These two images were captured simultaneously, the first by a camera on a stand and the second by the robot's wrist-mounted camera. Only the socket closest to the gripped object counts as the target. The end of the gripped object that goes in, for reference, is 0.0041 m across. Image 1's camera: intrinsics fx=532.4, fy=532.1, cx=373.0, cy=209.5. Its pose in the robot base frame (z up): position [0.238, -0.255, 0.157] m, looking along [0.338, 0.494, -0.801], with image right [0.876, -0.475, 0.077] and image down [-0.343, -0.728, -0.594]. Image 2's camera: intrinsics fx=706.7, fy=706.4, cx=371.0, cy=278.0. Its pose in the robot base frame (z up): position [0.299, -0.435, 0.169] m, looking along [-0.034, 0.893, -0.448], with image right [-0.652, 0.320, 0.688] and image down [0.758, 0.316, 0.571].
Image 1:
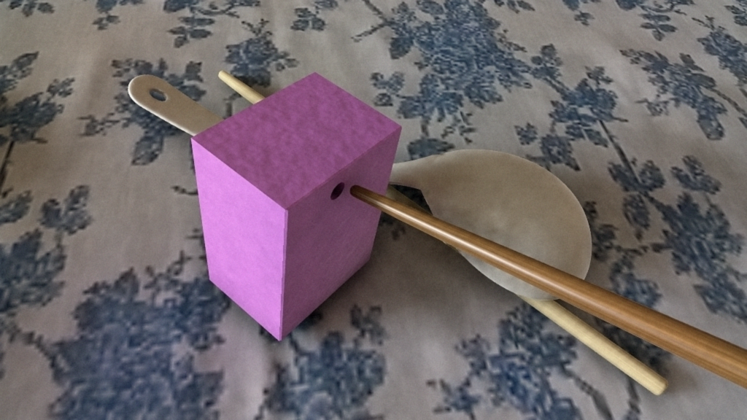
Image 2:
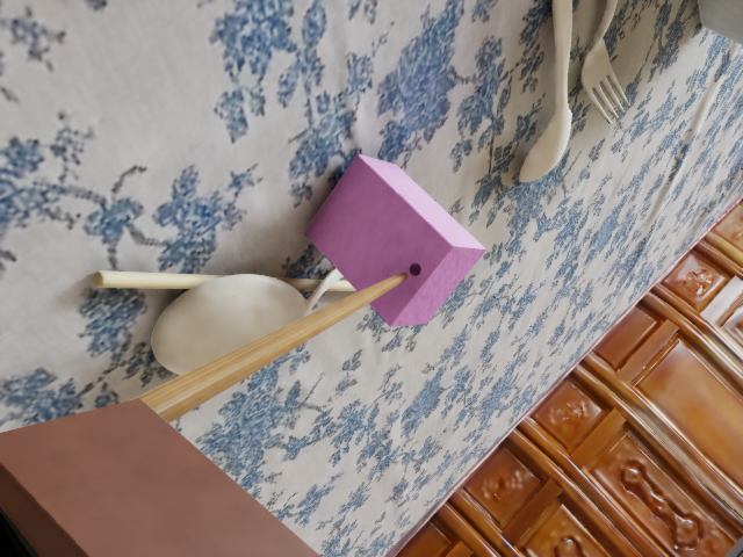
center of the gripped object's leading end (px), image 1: [352, 189]
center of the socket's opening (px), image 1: [337, 191]
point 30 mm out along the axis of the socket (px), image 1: [437, 262]
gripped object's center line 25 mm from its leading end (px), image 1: [434, 226]
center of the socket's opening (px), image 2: [415, 269]
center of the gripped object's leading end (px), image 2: [404, 275]
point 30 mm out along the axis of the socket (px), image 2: [374, 268]
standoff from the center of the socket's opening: 1.5 mm
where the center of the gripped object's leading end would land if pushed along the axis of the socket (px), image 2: [406, 275]
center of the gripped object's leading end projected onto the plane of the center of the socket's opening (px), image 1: [348, 186]

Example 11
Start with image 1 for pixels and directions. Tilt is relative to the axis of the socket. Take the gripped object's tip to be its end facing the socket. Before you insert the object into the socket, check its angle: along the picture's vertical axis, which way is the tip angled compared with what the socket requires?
Down

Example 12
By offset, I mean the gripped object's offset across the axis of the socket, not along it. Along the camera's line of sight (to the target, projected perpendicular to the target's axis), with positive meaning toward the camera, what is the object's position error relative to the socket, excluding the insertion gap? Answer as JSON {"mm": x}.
{"mm": -3.7}

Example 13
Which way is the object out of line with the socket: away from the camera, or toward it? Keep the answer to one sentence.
It is out of line away from the camera.

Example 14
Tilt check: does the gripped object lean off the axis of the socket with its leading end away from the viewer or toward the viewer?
away
